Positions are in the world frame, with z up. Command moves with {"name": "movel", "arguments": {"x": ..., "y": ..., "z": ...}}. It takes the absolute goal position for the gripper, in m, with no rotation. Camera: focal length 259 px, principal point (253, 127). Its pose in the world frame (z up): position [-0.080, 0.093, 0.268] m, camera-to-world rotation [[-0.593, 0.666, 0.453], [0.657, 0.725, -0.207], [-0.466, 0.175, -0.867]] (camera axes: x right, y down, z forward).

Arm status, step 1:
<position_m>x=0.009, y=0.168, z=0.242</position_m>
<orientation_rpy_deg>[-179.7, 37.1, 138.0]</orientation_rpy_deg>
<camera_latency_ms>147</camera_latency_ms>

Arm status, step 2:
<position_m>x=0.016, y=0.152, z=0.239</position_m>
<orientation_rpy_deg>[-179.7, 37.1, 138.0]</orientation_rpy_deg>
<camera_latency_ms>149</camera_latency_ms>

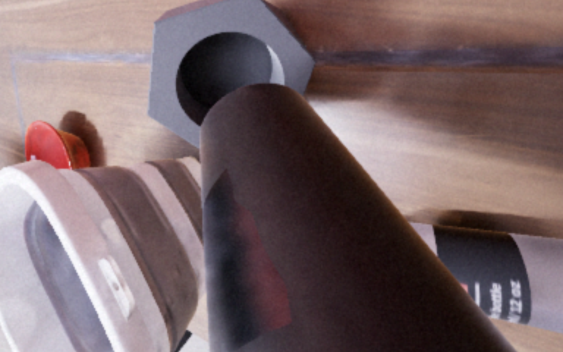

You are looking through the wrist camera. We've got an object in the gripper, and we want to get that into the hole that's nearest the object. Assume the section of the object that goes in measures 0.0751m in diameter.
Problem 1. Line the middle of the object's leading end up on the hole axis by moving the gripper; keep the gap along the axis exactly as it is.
{"name": "movel", "arguments": {"x": 0.011, "y": 0.137, "z": 0.250}}

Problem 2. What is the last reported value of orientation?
[-179.7, 37.1, 138.0]

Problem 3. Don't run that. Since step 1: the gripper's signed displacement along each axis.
x=0.007, y=-0.016, z=-0.003

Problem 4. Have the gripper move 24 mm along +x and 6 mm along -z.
{"name": "movel", "arguments": {"x": 0.040, "y": 0.152, "z": 0.233}}
